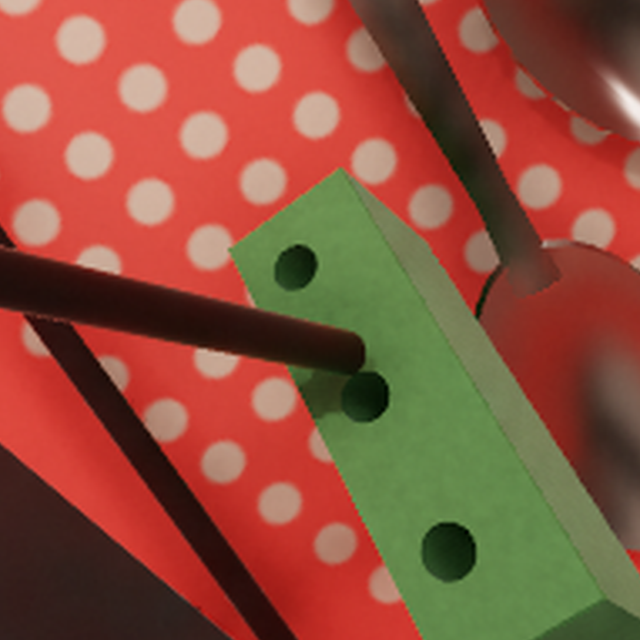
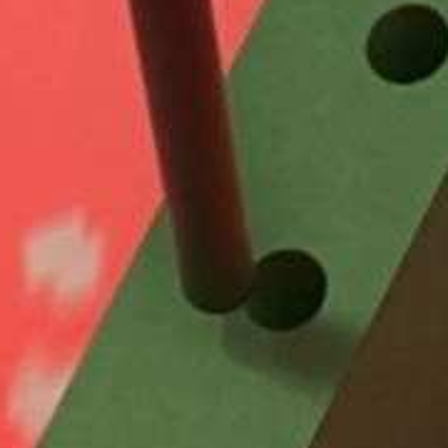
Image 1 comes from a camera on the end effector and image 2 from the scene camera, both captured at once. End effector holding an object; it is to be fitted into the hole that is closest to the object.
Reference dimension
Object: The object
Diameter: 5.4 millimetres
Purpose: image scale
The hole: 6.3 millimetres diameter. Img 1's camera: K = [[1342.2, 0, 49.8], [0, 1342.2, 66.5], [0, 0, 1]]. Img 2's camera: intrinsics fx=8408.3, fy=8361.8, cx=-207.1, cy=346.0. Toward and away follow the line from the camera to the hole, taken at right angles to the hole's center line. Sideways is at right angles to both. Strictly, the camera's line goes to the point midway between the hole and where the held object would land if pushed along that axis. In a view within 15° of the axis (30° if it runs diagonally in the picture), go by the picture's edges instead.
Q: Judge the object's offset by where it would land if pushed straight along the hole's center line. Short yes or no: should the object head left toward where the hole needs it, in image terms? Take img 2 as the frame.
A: No
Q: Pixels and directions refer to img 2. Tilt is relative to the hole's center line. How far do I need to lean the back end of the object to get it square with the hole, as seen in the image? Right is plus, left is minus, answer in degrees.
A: -12°
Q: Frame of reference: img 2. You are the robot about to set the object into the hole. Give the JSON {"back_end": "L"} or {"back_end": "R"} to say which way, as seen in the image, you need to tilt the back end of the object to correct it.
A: {"back_end": "L"}
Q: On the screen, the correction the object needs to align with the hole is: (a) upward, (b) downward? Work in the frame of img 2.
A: (a) upward
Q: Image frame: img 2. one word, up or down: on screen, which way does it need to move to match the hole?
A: up
